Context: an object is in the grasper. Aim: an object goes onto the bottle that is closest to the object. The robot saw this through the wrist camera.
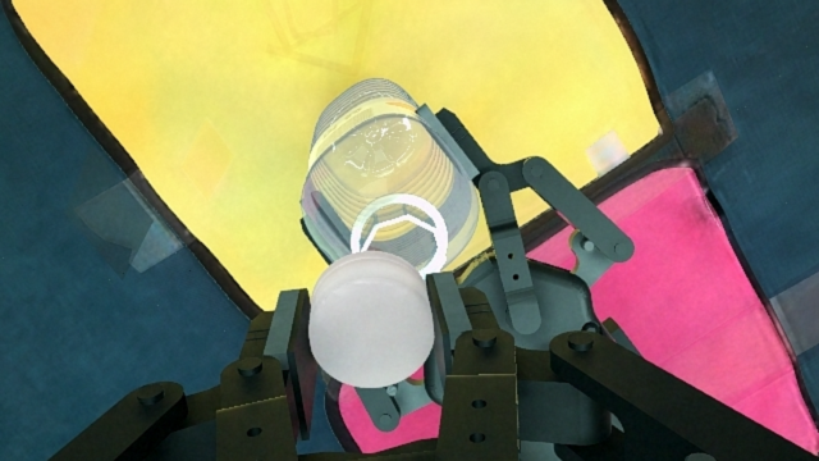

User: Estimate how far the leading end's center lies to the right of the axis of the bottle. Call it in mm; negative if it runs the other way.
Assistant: -11.6

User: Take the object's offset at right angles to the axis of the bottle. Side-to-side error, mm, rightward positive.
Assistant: -11.6 mm

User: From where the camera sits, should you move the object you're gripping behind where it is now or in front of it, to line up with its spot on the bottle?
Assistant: In front

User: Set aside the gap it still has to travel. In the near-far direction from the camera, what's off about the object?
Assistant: It's too far from the camera.

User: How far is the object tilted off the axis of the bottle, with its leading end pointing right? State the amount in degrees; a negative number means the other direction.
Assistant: 2

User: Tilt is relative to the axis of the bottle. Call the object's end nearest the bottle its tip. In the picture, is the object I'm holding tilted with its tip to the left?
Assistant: No

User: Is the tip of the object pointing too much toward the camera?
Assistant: Yes

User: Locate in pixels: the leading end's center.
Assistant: (370, 304)

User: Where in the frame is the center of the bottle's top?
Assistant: (403, 256)

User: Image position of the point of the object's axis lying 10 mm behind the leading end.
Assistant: (371, 323)

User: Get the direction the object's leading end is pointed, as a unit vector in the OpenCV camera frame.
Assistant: [-0.07, -0.39, 0.92]

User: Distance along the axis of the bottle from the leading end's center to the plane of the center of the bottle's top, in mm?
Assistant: 26.5 mm

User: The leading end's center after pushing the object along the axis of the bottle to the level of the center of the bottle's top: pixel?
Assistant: (366, 269)

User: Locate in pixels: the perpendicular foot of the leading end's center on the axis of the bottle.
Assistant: (411, 289)
